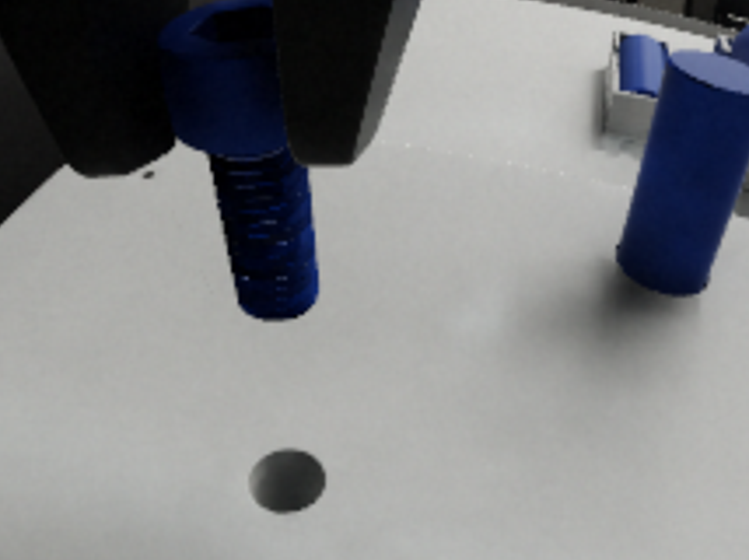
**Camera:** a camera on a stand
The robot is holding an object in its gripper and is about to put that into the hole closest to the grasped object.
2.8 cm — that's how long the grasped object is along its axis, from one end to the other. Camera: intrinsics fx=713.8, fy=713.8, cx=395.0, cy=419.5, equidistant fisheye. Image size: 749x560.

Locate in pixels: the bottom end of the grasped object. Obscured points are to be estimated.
(279, 295)
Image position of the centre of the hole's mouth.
(286, 480)
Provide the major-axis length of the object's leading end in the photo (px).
83 px
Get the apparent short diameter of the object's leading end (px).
57 px
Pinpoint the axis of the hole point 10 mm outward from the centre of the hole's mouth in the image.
(277, 426)
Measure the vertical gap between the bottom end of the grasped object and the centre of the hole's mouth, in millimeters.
23.7 mm
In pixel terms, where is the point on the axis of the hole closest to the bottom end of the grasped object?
(262, 331)
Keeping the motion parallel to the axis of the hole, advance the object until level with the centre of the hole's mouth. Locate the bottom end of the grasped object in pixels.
(297, 445)
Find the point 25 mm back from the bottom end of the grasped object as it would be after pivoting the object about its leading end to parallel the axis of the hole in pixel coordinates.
(255, 51)
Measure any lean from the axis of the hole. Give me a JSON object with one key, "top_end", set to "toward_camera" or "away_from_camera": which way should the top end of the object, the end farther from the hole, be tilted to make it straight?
{"top_end": "away_from_camera"}
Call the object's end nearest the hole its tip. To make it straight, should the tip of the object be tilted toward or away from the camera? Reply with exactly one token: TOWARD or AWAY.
TOWARD
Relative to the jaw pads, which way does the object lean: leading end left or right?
left
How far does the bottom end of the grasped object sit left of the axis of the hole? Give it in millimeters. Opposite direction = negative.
-2.0
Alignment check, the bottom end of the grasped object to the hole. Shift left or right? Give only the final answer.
left
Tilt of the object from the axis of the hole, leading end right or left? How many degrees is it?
right, 2°
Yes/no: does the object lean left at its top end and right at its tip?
yes
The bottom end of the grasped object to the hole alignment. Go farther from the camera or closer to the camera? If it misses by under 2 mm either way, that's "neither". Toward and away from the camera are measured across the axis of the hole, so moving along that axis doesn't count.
closer
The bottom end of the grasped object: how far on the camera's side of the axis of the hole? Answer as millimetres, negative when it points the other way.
-4.9
